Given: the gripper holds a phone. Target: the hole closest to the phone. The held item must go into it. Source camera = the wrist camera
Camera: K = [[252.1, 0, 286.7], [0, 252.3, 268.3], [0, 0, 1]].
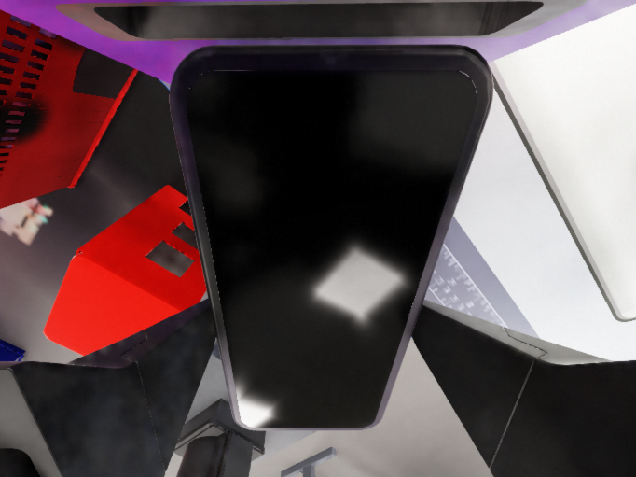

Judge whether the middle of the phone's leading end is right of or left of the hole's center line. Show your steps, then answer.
Leading end at (331, 48), hole at (311, 23)
Gap along the axis ≈ 2.7 mm
Pushed straight in, it lands at (332, 32)
Its miss has a component of 22.3 px right
Scale that way ≈ 4.52 px/mm
Offset = 22.3 / 4.52 = 4.9 mm
Answer: Right

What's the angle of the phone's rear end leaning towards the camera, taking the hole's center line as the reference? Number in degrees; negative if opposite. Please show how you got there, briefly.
If it were straight, the phone would be seen about 76° from end-on
It's seen about 80° from end-on
Its rear end leans 80 - 76 = 4° farther from the camera, so its leading end points closer to the camera
Answer: -4

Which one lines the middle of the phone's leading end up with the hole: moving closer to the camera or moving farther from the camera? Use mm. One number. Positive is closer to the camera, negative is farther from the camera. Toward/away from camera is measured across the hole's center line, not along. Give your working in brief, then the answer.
Leading end at (331, 48), hole at (311, 23)
Gap along the axis ≈ 2.7 mm
Pushed straight in, it lands at (332, 32)
Its miss has a component of 10.6 px farther from the camera
Scale that way ≈ 1.75 px/mm
Offset = 10.6 / 1.75 = 6.1 mm
Answer: 6.1

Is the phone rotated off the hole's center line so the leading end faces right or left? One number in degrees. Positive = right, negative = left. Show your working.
Leading end at (331, 48)
50 mm back along its center line: (318, 240)
If it were straight, that would be at (319, 244)
The difference has a component of 0.4 px left
At about 3.01 px/mm, that's 0.4 / 3.01 = 0.1 mm
Its rear end leans asin(0.1 / 50) = 0° that way
Answer: 0

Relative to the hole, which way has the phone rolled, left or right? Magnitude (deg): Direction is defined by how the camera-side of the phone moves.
Right, 2°

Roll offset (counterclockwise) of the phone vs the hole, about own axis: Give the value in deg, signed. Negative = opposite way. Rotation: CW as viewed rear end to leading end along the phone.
-2
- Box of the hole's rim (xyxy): [84, 0, 554, 39]
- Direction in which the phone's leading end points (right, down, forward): [0.00, -0.86, -0.51]
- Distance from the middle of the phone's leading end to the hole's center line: 7.8 mm
